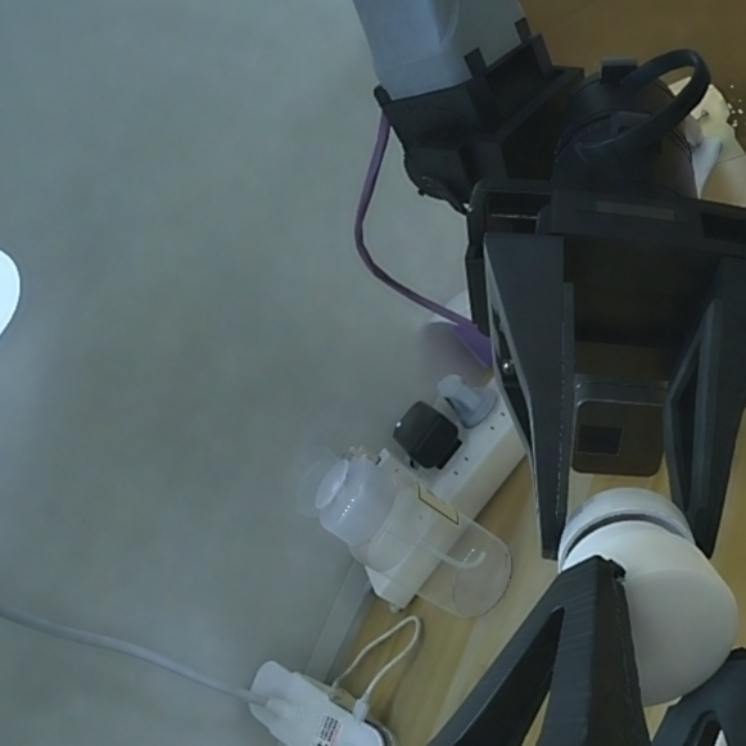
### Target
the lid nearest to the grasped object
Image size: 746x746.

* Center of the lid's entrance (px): (629, 569)
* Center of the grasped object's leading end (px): (624, 579)
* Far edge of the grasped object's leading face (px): (632, 628)
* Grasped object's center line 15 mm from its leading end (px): (643, 618)
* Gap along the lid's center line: 8.8 mm
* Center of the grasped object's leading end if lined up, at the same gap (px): (632, 591)
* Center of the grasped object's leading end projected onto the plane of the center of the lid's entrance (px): (621, 556)
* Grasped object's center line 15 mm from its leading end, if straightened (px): (630, 624)

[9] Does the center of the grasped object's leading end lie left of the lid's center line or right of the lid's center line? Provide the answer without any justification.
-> Left

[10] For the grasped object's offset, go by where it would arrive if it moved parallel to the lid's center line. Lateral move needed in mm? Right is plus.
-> 1.2 mm

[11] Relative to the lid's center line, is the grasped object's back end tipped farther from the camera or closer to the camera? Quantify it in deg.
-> 3° closer

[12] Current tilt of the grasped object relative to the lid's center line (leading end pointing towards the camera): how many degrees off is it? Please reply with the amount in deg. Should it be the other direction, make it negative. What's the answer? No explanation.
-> -3

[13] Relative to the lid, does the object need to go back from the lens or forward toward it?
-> Back from the lens, 3.9 mm.

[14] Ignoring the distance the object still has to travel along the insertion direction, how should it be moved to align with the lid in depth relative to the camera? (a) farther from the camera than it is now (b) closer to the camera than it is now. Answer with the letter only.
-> a
